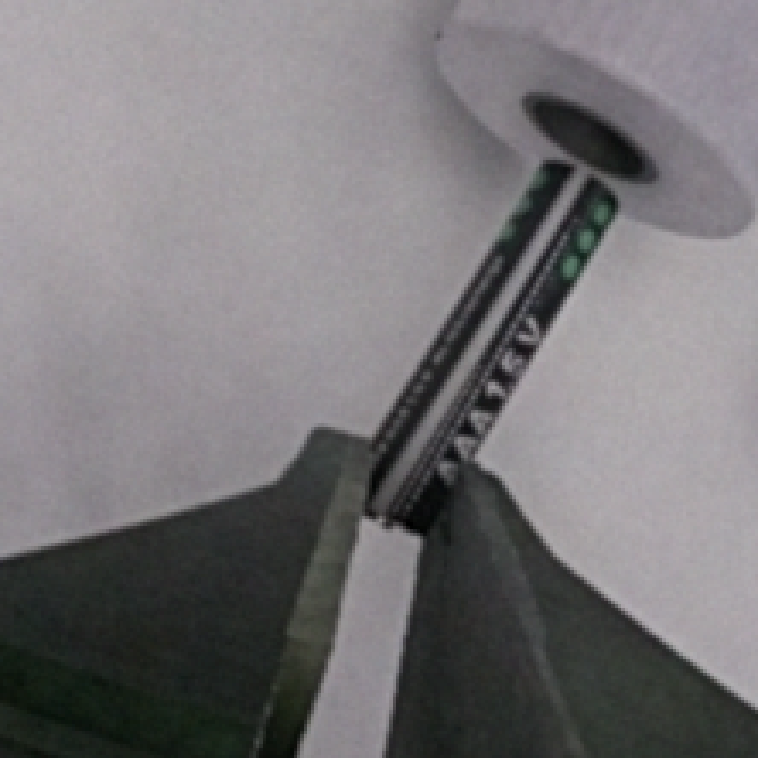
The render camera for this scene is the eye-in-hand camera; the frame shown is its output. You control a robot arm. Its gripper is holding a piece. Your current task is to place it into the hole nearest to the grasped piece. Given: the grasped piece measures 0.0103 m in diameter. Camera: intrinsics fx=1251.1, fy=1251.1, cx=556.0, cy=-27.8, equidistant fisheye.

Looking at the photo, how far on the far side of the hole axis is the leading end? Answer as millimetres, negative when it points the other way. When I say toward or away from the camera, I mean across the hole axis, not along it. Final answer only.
5.3
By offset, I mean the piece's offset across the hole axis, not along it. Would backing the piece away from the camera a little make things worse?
Yes
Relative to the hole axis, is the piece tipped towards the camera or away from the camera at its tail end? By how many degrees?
3 degrees towards
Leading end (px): [582, 182]
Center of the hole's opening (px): [588, 139]
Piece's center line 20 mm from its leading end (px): [493, 332]
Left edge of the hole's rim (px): [533, 105]
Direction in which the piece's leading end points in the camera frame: [0.48, -0.74, 0.46]
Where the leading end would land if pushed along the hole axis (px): [595, 161]
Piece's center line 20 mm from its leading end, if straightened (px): [489, 332]
